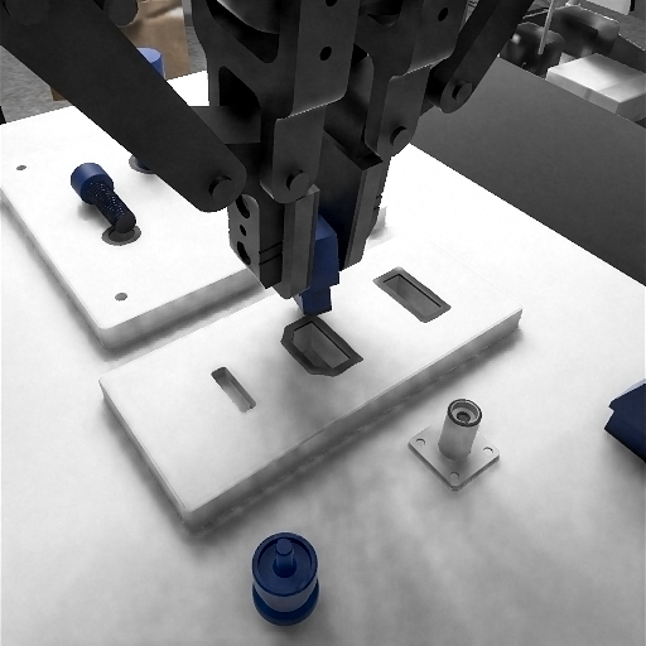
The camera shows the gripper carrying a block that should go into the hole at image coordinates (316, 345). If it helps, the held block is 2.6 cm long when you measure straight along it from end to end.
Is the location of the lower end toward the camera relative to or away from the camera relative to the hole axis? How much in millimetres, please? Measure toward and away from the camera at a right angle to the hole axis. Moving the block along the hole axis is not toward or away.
Away, 13.5 mm
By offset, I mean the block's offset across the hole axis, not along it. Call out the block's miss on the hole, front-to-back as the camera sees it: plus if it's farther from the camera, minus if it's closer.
+13.5 mm
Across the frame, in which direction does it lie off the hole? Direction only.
left
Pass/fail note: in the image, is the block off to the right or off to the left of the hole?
Off to the left
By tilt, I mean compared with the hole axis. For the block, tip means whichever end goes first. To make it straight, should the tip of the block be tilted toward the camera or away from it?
The tip should be tilted 4° away from the camera.
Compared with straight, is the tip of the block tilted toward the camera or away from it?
The tip is tilted 4° toward the camera.
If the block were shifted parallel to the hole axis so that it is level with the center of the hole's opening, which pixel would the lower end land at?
(308, 312)
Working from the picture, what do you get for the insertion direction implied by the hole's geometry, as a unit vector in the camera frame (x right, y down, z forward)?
[-0.03, 0.71, 0.70]
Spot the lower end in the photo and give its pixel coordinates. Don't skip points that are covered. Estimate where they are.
(308, 298)
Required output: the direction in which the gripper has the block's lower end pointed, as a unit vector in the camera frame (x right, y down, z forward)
[0.07, 0.76, 0.65]
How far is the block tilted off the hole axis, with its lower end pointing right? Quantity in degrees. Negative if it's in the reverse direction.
+5
